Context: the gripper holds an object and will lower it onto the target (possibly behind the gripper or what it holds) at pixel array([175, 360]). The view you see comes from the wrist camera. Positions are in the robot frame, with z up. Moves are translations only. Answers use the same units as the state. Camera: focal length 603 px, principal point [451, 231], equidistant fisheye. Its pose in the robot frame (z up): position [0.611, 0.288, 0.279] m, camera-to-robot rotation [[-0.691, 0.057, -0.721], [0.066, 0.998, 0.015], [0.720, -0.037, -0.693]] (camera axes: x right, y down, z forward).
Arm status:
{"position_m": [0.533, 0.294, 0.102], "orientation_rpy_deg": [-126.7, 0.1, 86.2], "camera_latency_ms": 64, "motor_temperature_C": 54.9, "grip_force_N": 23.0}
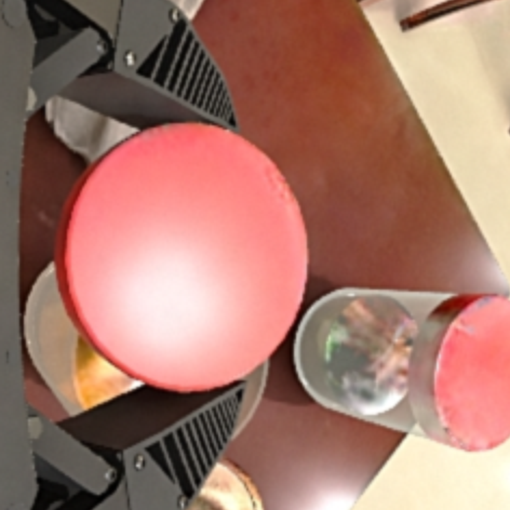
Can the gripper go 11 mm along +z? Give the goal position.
[0.533, 0.294, 0.113]
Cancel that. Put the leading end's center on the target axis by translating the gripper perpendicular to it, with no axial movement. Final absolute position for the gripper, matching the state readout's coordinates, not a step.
[0.535, 0.324, 0.102]
